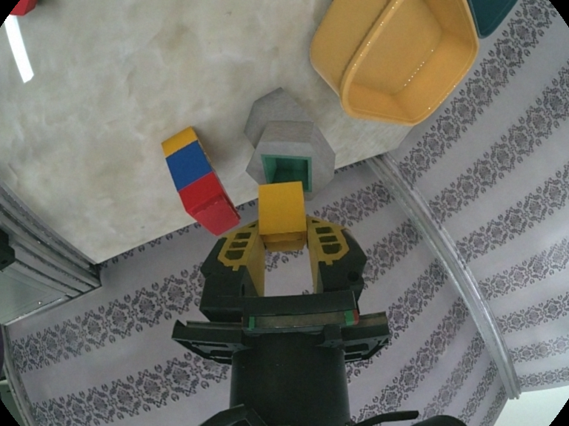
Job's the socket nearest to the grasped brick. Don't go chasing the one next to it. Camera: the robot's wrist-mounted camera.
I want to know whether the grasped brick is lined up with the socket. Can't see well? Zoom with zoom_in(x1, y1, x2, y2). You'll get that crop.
zoom_in(210, 110, 370, 270)
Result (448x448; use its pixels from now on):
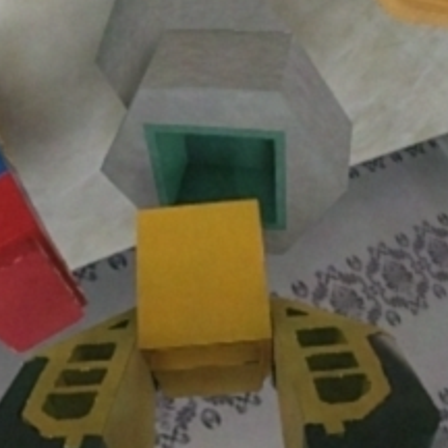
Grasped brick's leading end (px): (201, 234)
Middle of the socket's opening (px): (218, 179)
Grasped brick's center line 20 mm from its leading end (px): (205, 299)
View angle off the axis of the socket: 45°
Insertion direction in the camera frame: [0.20, -0.79, 0.58]
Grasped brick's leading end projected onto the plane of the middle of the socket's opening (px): (218, 175)
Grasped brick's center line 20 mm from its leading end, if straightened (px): (185, 290)
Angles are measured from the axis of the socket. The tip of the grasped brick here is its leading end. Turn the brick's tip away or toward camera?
away
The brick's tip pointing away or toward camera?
toward
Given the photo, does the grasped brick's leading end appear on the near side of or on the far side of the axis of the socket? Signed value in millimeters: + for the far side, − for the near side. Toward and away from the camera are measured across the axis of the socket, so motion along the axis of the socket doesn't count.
-1.8
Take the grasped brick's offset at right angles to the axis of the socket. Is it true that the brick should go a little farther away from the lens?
Yes
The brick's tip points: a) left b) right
a
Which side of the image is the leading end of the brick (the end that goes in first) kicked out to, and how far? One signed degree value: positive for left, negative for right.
17°
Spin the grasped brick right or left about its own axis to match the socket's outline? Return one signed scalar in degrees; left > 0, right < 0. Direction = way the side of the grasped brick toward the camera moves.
2
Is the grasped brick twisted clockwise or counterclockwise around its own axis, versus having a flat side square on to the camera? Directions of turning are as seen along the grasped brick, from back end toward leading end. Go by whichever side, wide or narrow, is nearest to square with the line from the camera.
Counterclockwise
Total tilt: 19°
